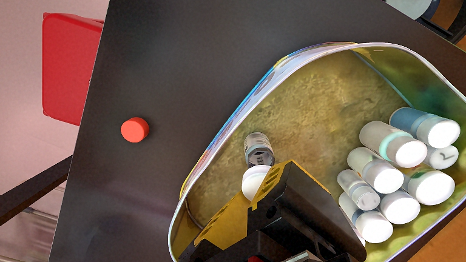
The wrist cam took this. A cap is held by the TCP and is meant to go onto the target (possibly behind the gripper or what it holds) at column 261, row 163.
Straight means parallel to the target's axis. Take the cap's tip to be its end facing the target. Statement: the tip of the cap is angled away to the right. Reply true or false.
true
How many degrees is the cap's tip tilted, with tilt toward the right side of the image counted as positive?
7°
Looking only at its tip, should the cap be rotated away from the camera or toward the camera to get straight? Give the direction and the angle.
Away from the camera, 8°
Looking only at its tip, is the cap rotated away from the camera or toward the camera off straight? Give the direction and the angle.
Toward the camera, 8°
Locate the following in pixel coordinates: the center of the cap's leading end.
x=262, y=180
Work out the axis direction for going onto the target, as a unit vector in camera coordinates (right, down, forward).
[0.02, -0.33, 0.94]
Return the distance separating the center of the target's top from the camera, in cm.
20.0 cm
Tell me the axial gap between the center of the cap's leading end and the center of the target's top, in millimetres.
29.9 mm
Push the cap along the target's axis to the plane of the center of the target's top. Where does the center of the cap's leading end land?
x=258, y=163
